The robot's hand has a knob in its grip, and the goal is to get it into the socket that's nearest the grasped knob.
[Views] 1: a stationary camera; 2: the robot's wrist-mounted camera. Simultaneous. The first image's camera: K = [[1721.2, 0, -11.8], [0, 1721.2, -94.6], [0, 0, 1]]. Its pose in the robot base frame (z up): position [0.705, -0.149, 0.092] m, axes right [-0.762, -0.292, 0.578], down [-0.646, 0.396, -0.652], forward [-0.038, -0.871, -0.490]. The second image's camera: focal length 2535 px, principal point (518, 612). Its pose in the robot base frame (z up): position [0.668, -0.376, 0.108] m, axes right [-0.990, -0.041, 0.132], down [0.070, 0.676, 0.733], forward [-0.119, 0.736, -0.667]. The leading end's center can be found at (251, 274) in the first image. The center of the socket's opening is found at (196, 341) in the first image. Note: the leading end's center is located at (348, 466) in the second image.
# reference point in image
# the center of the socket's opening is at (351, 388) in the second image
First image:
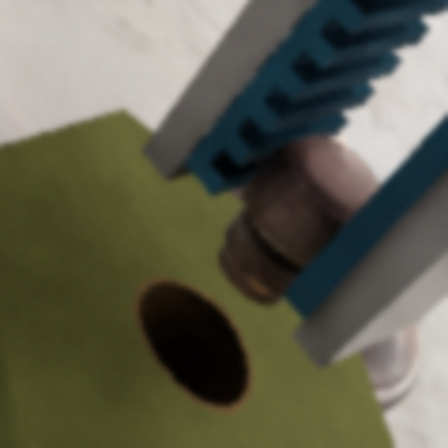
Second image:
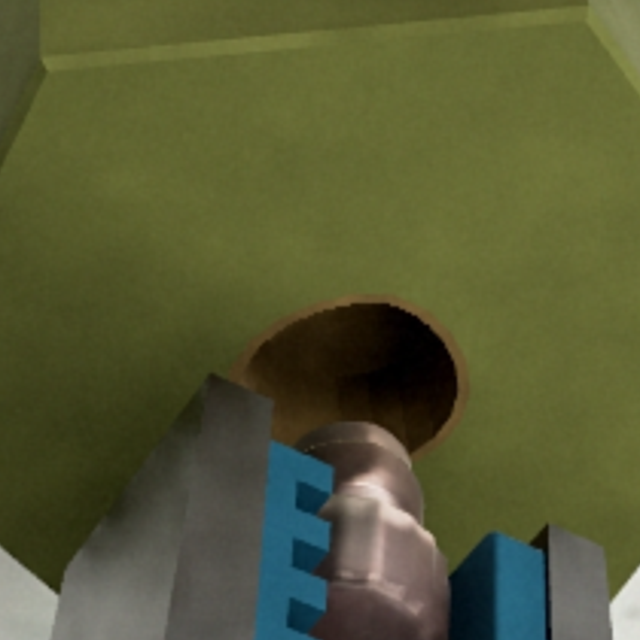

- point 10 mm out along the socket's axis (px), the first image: (267, 281)
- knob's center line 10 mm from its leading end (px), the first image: (315, 203)
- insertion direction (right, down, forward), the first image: [-0.58, 0.65, 0.49]
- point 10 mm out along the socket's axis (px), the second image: (367, 510)
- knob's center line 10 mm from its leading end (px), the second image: (342, 599)
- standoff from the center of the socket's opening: 8 mm
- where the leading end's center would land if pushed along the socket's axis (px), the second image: (336, 366)
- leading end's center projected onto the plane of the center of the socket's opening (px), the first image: (192, 323)
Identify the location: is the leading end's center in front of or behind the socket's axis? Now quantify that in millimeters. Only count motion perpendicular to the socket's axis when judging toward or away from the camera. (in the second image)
in front, 2 mm
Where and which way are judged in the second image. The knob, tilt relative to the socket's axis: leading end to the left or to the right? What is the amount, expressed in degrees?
right, 6.9°
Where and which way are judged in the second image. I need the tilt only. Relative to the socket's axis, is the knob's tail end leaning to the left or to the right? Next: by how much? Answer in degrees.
left, 6.9°
